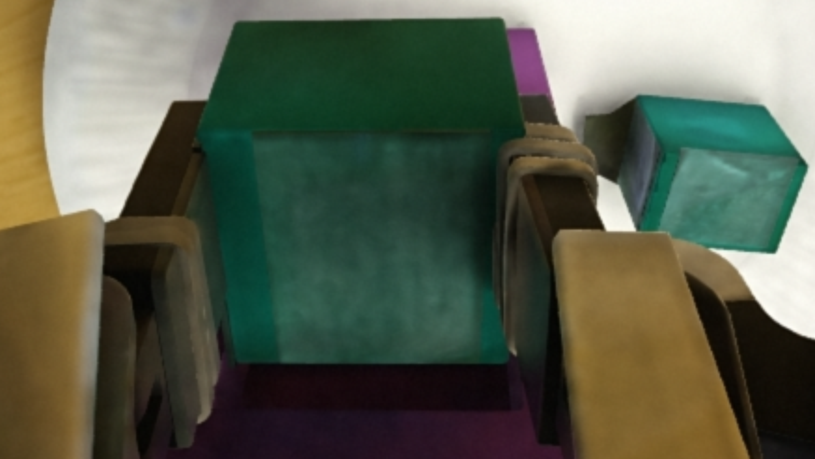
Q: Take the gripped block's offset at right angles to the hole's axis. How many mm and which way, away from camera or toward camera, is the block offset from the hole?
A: 2.3 mm away from the camera.
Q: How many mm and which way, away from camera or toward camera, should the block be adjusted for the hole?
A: 2.3 mm toward the camera.
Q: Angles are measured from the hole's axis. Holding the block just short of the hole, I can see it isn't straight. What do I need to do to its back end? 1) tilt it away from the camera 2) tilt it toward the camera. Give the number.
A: 1
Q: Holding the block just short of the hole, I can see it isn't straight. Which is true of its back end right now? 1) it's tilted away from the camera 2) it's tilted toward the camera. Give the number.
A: 2
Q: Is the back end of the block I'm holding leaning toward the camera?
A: Yes.
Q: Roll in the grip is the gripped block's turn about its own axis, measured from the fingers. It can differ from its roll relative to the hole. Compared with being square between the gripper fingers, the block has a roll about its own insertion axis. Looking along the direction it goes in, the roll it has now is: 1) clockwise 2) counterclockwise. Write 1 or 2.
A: 1
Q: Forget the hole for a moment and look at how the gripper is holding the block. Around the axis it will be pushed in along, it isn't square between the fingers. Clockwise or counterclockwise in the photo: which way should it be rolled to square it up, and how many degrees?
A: counterclockwise, 2 degrees
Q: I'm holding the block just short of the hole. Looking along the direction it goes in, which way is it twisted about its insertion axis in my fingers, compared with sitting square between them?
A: Clockwise
